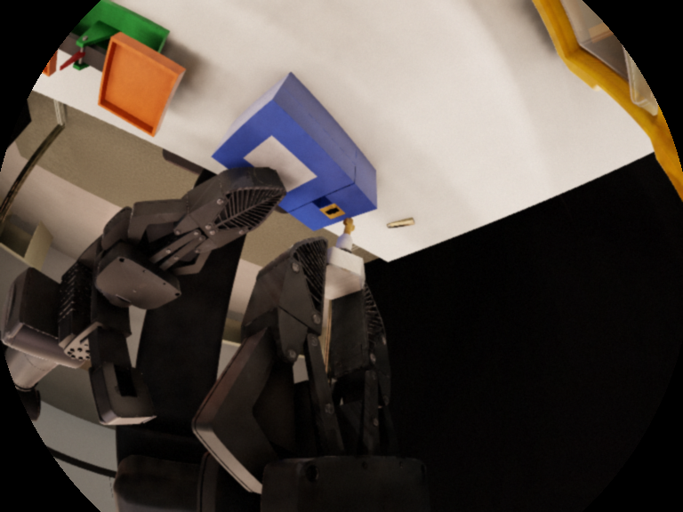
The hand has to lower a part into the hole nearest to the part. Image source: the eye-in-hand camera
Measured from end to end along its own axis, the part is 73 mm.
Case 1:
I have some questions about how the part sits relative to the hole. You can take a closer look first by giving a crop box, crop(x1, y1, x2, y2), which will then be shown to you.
crop(310, 180, 410, 280)
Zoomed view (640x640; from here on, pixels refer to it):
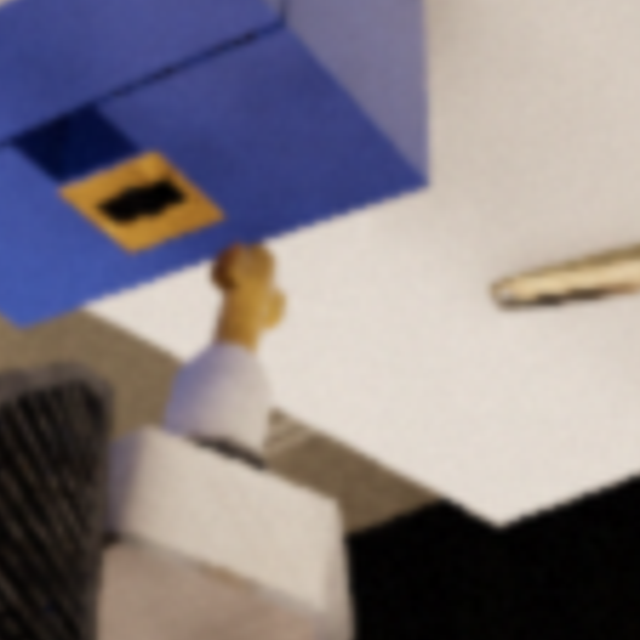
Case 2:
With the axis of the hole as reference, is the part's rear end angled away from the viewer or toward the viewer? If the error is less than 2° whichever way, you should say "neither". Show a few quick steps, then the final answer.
If it were straight, the part would be seen about 54° from end-on
It's seen about 37° from end-on
Its rear end leans 54 - 37 = 17° toward the viewer, so its leading end points away from the viewer
=> toward
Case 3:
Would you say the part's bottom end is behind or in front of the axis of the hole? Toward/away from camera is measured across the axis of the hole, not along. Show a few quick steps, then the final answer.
Leading end at [257, 250], hole at [142, 204]
Gap along the axis ≈ 14.1 mm
Pushed straight in, it lands at [262, 170]
Its miss has a component of 44.5 px toward the viewer
Scale that way ≈ 4.29 px/mm
Offset = 44.5 / 4.29 = 10.4 mm
=> in front
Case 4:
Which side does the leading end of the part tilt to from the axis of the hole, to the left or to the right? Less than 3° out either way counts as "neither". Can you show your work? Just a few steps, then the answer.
Leading end at [257, 250]
50 mm back along its center line: [193, 514]
If it were straight, that would be at [237, 590]
The difference has a component of 53.8 px to the left
At about 8.71 px/mm, that's 53.8 / 8.71 = 6.2 mm
Its rear end leans asin(6.2 / 50) = 7° that way, so its leading end points to the right
=> right
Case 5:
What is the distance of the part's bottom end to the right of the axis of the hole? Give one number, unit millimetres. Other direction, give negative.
+16.6
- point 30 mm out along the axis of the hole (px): [123, 380]
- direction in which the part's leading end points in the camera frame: [0.17, -0.70, 0.69]
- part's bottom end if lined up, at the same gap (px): [133, 283]
